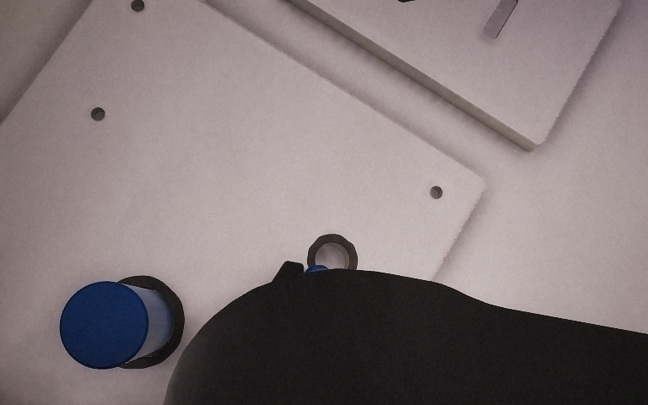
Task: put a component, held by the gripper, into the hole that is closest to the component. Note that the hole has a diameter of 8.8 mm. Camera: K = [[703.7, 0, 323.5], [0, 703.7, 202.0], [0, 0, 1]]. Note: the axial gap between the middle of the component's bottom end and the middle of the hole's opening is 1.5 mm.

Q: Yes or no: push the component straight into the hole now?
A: No. Swing the component's tail end 12° toward the top of the picture, pivoting on its leading end. Shift the component 3.9 mm to the right and 5.4 mm toward the top of the picture. Then slide it straight in.
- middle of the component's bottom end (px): (317, 281)
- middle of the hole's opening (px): (332, 259)
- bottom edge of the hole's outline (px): (332, 277)
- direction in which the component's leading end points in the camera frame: [-0.07, -0.06, 1.00]
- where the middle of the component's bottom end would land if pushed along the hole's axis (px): (317, 281)
